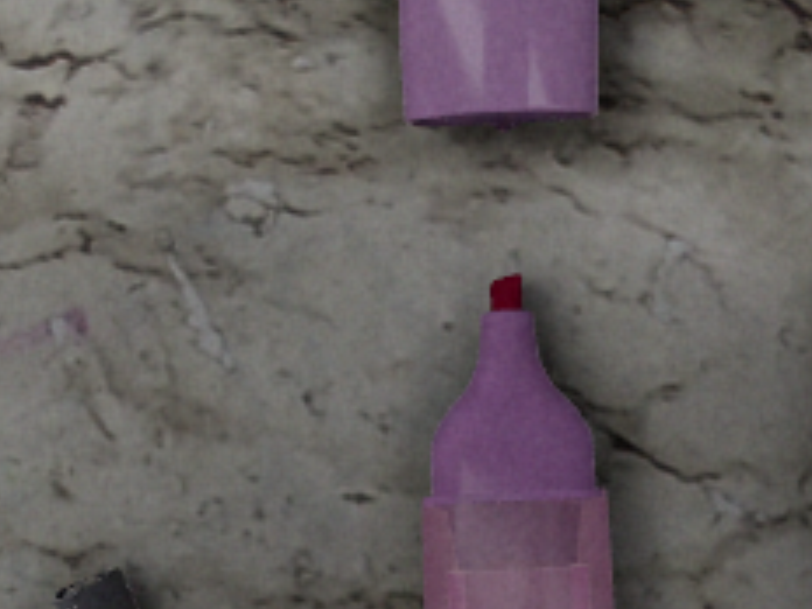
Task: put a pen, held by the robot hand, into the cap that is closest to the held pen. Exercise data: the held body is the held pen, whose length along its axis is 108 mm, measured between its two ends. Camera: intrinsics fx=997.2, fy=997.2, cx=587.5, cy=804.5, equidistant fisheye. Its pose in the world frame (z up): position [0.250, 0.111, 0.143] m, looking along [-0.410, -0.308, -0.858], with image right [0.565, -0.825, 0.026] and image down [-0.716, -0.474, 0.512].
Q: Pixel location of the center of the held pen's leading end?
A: (505, 273)
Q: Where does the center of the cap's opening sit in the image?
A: (502, 117)
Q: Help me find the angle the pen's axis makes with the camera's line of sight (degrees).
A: 77
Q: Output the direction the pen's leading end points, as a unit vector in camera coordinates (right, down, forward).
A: [-0.04, -0.95, -0.30]
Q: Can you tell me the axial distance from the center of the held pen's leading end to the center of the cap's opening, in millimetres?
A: 21
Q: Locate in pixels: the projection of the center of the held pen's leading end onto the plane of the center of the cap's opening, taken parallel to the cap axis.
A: (500, 122)
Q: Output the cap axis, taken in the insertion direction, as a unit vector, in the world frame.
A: [0.81, 0.58, 0.05]
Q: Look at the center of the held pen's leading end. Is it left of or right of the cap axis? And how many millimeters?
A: 0 mm
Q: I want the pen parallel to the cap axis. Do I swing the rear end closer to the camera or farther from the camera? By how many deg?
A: 16° farther
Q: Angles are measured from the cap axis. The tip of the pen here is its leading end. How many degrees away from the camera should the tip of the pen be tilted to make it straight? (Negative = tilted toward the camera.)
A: -16°
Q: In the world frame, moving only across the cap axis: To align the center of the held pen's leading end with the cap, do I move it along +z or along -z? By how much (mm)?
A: Can't tell exactly from this view: somewhere between 1 mm +z and 18 mm +z. A closer look or another angle would help.
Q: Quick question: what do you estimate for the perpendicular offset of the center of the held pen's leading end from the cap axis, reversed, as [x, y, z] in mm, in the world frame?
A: [0.0, -0.6, 6.3]
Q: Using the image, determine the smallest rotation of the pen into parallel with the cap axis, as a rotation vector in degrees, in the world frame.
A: [9, -13, -1]
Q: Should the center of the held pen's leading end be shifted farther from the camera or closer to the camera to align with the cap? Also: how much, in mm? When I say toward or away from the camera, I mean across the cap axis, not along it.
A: Unclear from this view: probably between 13 mm closer and 6 mm farther. I'd look again from closer, or from another side.
